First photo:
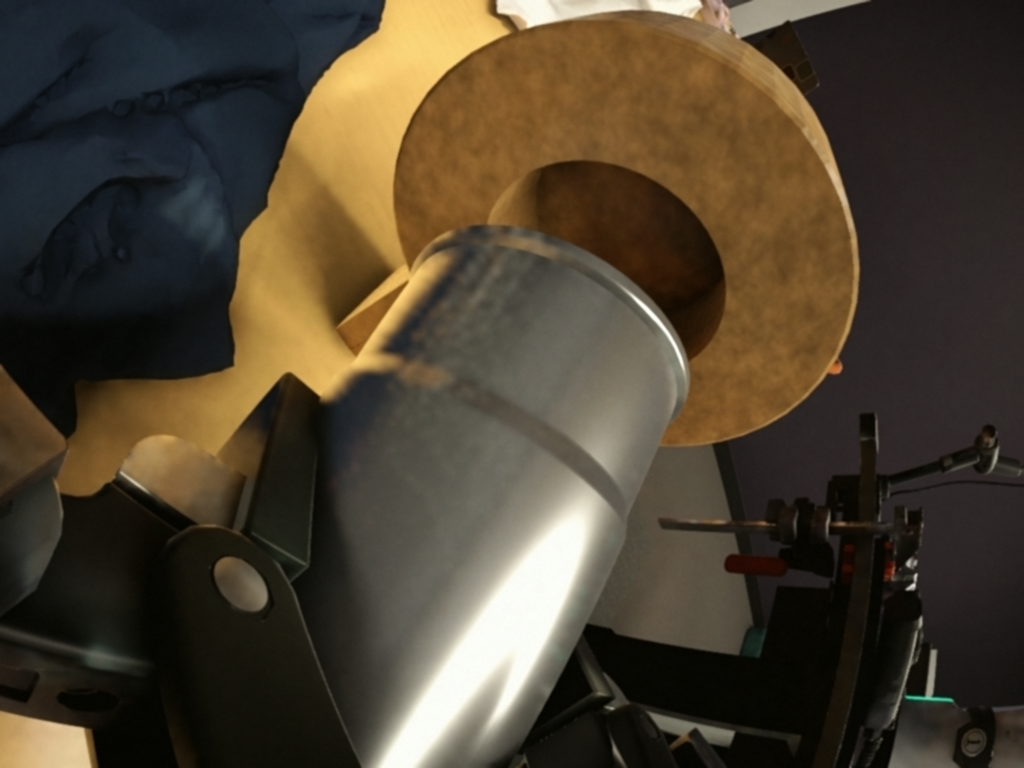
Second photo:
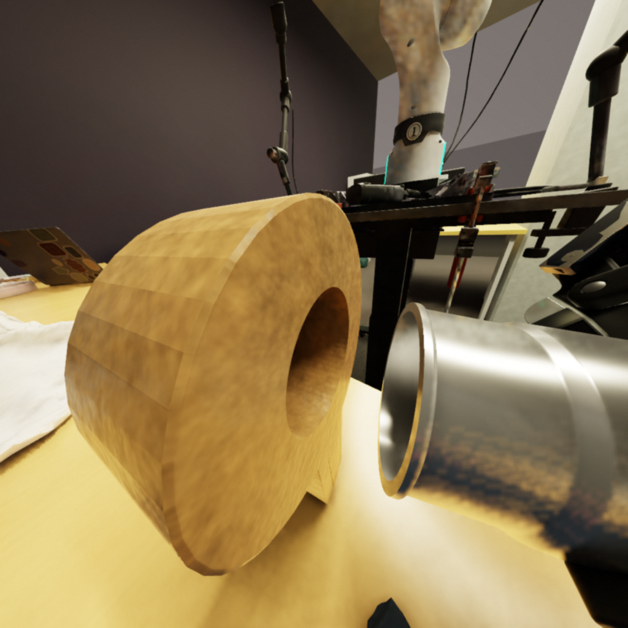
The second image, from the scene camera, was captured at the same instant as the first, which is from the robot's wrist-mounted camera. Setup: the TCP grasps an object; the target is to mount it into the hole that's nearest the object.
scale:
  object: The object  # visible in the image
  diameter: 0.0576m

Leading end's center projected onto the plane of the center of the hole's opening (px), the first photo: [587, 275]
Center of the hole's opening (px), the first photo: [597, 281]
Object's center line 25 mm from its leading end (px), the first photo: [479, 457]
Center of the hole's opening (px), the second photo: [327, 358]
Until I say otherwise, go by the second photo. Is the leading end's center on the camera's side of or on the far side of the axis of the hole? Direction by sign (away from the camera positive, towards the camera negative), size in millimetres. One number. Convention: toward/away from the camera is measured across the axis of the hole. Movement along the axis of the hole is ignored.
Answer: -0.4
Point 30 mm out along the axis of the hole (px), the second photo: [408, 380]
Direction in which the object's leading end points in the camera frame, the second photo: [-0.95, -0.18, 0.27]
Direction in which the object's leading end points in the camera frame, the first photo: [0.45, -0.78, 0.44]
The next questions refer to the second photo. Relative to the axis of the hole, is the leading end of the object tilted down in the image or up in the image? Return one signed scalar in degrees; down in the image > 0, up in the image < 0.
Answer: 1
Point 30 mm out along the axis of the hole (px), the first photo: [544, 369]
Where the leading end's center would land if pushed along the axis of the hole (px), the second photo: [325, 365]
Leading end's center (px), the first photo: [541, 347]
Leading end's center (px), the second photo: [394, 384]
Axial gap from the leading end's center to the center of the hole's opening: 25.8 mm
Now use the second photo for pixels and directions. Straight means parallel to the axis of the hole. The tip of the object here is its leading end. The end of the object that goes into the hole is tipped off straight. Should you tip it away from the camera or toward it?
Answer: away
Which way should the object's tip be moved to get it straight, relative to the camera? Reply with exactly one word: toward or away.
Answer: away
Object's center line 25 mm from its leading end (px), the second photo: [480, 408]
